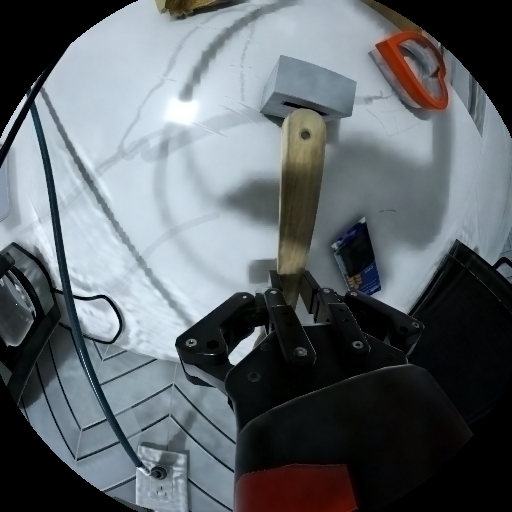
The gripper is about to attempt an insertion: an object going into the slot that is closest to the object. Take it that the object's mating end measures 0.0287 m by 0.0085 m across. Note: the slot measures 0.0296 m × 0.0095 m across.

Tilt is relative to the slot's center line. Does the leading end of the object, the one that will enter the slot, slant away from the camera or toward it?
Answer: toward

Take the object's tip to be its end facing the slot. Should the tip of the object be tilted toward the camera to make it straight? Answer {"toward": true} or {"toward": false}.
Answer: {"toward": false}

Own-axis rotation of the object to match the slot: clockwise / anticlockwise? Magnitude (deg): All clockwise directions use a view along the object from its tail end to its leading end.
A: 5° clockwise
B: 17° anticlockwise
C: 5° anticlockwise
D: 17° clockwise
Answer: A

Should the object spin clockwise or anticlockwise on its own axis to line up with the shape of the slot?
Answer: Clockwise

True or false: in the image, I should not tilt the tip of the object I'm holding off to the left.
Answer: True

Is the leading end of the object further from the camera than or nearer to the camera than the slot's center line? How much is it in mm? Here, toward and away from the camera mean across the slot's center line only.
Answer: Can't tell exactly from this view: somewhere between 10.0 mm nearer and 1.0 mm further. A closer look or another angle would help.

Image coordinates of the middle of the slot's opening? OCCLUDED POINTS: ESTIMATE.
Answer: (305, 108)

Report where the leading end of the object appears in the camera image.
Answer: (305, 109)

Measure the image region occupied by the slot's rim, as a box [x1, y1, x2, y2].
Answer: [282, 101, 327, 115]

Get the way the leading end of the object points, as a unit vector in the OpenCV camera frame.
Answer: [0.02, -0.85, -0.52]

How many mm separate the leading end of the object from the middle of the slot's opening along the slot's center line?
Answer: 2.5 mm

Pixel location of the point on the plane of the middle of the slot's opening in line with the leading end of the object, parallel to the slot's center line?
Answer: (305, 106)
